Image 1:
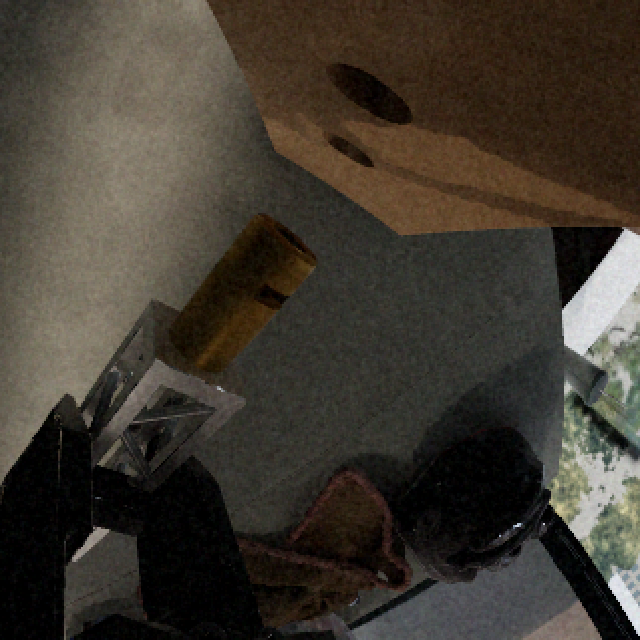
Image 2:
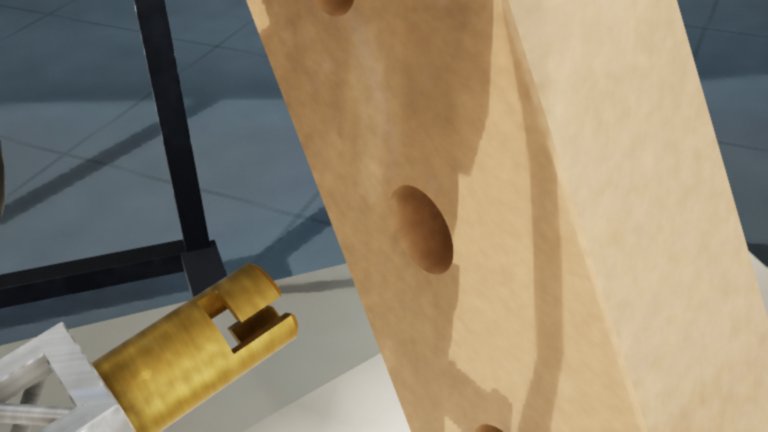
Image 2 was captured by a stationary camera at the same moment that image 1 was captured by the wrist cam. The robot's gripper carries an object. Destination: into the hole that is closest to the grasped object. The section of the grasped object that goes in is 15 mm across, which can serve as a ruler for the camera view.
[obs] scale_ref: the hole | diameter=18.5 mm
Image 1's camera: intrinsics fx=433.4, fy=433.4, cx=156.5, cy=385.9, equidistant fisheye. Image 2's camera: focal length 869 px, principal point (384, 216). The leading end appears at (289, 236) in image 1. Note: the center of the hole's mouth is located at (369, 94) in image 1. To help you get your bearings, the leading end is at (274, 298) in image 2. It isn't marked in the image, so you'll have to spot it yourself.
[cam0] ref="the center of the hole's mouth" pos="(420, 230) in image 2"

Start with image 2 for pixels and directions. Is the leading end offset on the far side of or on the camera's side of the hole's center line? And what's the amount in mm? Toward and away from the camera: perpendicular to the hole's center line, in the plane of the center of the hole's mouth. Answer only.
Camera's side, 2 mm
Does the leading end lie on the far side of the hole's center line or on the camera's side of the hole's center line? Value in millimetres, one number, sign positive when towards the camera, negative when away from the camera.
2
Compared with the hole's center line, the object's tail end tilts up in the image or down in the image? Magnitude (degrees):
Down, 6°
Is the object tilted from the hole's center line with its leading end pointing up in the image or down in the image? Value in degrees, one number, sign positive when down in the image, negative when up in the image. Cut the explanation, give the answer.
-6
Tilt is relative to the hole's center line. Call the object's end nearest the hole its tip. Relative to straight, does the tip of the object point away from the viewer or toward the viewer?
toward
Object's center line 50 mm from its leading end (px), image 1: (150, 404)
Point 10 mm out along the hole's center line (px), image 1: (344, 133)
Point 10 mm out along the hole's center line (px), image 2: (379, 251)
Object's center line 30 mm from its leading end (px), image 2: (116, 403)
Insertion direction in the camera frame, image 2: [0.78, -0.39, 0.50]
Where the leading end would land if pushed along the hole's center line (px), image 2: (422, 221)
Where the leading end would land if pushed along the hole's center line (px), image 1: (378, 96)
